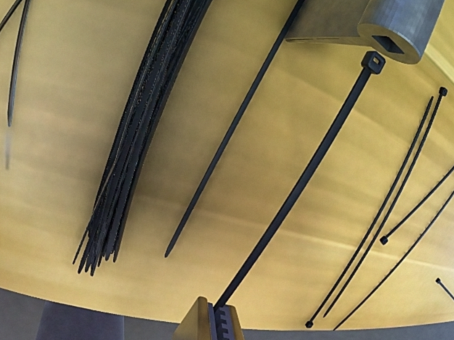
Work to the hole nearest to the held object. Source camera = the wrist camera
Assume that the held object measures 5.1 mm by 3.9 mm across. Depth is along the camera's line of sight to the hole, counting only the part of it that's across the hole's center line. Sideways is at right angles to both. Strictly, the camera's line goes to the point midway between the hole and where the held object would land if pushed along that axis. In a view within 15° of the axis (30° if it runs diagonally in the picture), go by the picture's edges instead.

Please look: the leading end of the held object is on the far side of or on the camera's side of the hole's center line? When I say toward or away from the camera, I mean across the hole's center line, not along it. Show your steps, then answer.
Leading end at x=377, y=54, hole at x=388, y=44
Gap along the axis ≈ 6.1 mm
Pushed straight in, it lands at x=385, y=37
Its miss has a component of 4.9 px towards the camera
Scale that way ≈ 1.27 px/mm
Offset = 4.9 / 1.27 = 3.9 mm
So: Camera's side

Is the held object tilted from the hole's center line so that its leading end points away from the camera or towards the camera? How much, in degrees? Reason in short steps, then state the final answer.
If it were straight, the held object would be seen about 70° from end-on
It's seen about 70° from end-on
Its tail end leans 70 - 70 = 0°
So: 0 deg

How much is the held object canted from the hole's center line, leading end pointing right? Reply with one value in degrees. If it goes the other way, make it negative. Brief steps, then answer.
Leading end at x=377, y=54
50 mm back along its center line: x=289, y=205
If it were straight, that would be at x=293, y=208
The difference has a component of 4.9 px left
At about 3.5 px/mm, that's 4.9 / 3.5 = 1.4 mm
Its tail end leans asin(1.4 / 50) = 2° that way, so its leading end points right
So: +2

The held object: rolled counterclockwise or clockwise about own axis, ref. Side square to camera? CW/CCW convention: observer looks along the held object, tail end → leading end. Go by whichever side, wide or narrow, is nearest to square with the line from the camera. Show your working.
Across its leading end, its midline runs from x=371, y=49 to x=383, y=60
Square to the camera, that would run from x=369, y=50 to x=385, y=59
So it's rolled about 31° clockwise
So: Clockwise

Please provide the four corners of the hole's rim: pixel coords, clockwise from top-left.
x=370, y=35, x=388, y=36, x=405, y=54, x=388, y=52

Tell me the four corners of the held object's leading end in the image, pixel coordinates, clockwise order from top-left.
x=367, y=49, x=375, y=49, x=387, y=60, x=379, y=59

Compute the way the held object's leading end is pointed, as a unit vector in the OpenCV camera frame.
[0.46, -0.82, -0.34]

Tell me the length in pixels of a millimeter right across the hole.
3.5

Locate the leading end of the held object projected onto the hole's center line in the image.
x=380, y=61
